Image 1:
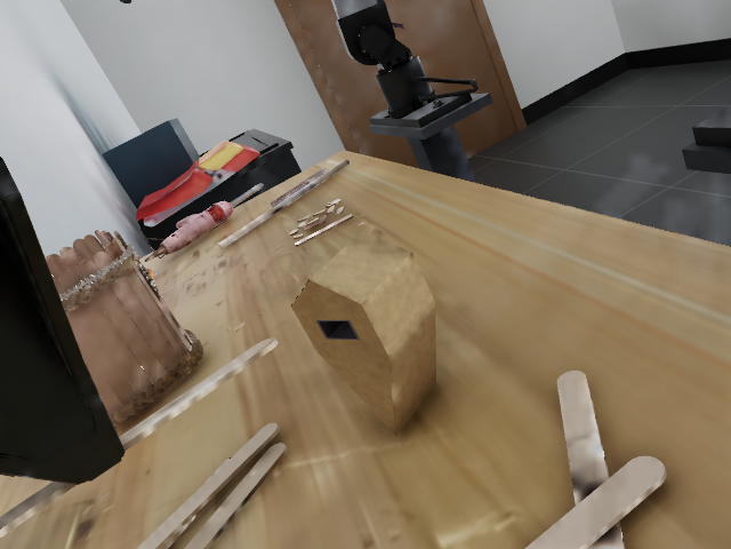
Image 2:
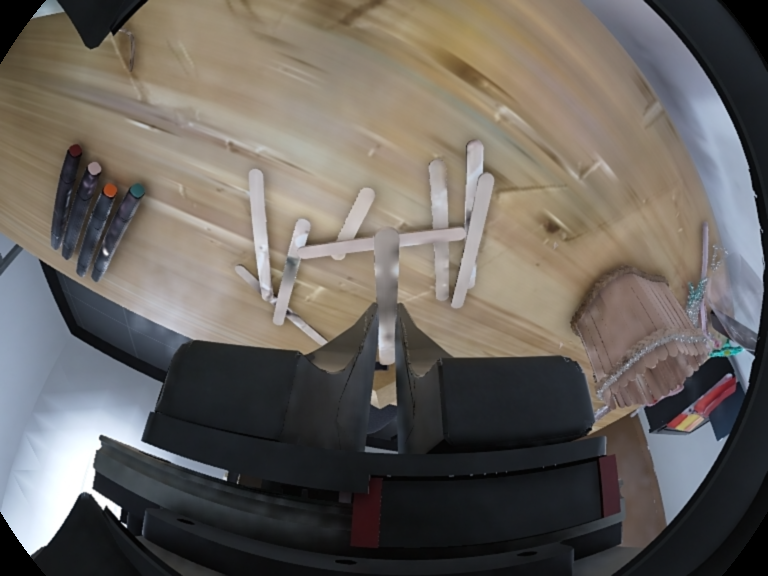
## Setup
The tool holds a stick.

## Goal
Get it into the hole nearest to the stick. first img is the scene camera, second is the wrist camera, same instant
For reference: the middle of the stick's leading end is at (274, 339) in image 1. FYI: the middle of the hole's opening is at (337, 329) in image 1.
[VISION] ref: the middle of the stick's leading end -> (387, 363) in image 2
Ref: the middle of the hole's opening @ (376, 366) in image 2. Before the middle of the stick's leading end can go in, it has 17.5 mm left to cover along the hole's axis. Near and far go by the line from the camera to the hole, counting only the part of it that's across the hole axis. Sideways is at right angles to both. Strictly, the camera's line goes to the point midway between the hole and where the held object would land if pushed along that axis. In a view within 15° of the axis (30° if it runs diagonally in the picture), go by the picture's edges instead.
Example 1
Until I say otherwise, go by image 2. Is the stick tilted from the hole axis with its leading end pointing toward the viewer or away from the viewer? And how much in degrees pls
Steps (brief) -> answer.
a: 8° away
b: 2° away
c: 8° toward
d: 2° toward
Leading end at (387, 363)
50 mm back along its center line: (386, 323)
If it were straight, that would be at (379, 314)
The difference has a component of 9.6 px toward the viewer
At about 1.44 px/mm, that's 9.6 / 1.44 = 6.7 mm
Its tail end leans asin(6.7 / 50) = 8° that way, so its leading end points away from the viewer
Final answer: a

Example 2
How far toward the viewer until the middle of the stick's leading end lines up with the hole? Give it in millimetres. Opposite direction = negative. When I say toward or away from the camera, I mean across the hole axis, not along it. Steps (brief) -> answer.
Image 2: leading end at (387, 363), hole at (376, 366)
Image 1: leading end at (274, 339), hole at (337, 329)
Let g be the gap along the axis, d the offset away from image 2's camera, and s the offset to the right in image 2
s ≈ 7.3 mm
In image 2 it looks 0.0 mm out along the axis: 0.53 g + 0.85 d - 0.03 s = 0.0
In image 1 it looks 16.6 mm out along the axis: 0.85 g + 0.17 d + 0.5 s = 16.6
Solving: g = 17.3 mm, d = -10.6 mm
Final answer: -10.6

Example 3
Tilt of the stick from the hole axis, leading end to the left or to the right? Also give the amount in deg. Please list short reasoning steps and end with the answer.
Leading end at (387, 363)
50 mm back along its center line: (386, 323)
If it were straight, that would be at (379, 314)
The difference has a component of 5.5 px to the right
At about 1.89 px/mm, that's 5.5 / 1.89 = 2.9 mm
Its tail end leans asin(2.9 / 50) = 3° that way, so its leading end points to the left
Final answer: Left, 3°

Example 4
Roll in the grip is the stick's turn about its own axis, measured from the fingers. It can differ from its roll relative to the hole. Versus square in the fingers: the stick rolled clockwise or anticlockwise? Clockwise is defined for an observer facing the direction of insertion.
Anticlockwise
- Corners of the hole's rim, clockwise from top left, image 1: (318, 321), (348, 321), (357, 338), (327, 337)
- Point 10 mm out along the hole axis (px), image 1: (319, 348)
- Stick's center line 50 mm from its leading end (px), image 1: (136, 433)
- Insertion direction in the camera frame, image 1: [0.56, -0.55, 0.62]
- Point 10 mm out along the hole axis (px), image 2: (375, 358)
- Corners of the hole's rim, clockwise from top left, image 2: (366, 362), (387, 361), (387, 369), (366, 370)
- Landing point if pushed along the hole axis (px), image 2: (389, 376)
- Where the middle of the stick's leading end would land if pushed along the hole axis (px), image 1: (307, 308)

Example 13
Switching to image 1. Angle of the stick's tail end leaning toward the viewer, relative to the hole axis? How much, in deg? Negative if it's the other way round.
-1

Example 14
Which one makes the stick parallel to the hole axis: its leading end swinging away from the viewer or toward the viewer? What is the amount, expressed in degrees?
Away, 1°
